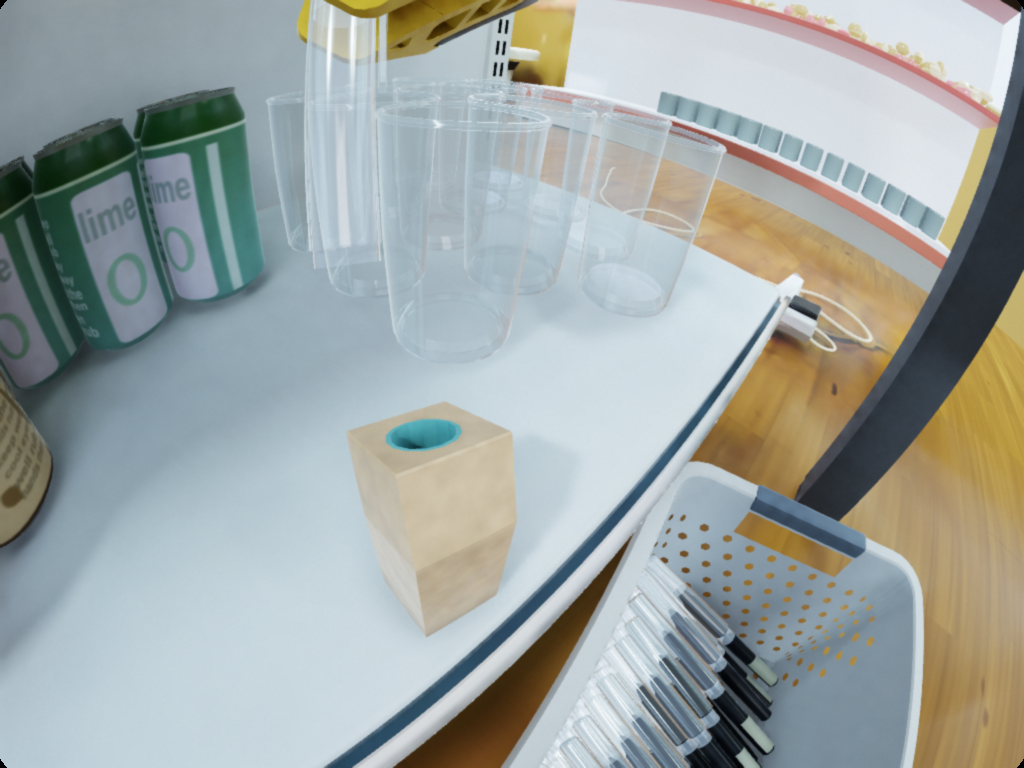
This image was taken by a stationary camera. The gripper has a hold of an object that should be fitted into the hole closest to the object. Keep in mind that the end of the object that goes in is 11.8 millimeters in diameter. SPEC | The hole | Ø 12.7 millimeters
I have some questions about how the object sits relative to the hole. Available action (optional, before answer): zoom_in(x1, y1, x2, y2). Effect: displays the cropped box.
zoom_in(0, 10, 630, 640)
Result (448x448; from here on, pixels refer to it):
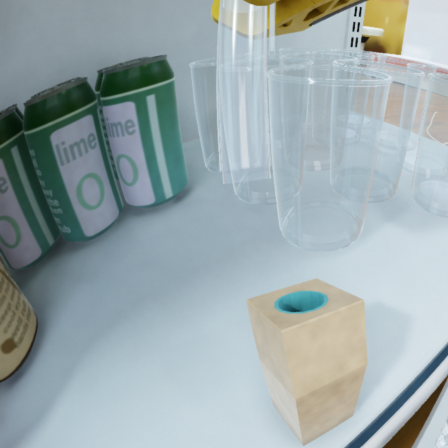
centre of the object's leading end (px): (246, 181)
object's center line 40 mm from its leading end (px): (243, 19)
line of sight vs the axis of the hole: 66.3 degrees
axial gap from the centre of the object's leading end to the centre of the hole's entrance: 31.9 mm
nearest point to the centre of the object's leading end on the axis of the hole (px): (288, 176)
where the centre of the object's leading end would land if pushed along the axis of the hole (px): (264, 311)

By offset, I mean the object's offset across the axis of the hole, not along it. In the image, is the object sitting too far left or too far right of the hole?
Left

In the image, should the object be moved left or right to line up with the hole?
Right

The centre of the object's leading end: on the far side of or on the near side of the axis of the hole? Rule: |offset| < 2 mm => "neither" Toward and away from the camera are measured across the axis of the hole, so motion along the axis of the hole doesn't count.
near side
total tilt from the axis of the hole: 0.3 degrees
